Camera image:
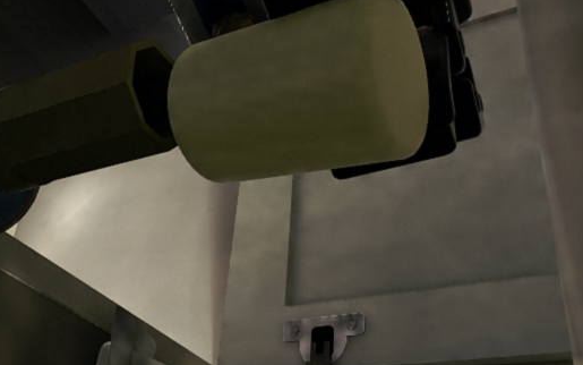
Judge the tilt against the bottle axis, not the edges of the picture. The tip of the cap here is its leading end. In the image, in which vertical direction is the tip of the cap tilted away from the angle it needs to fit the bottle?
Up

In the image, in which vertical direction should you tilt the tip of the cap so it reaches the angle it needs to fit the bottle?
Down

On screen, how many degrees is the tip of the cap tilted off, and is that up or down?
3°, up

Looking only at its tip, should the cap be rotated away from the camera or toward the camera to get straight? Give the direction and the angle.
Toward the camera, 11°

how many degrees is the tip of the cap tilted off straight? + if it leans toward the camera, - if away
-11°

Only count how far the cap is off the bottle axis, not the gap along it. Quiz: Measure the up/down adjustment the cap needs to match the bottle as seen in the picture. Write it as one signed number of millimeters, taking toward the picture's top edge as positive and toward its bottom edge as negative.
+5.9 mm

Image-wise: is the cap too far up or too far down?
Too far down

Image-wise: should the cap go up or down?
Up
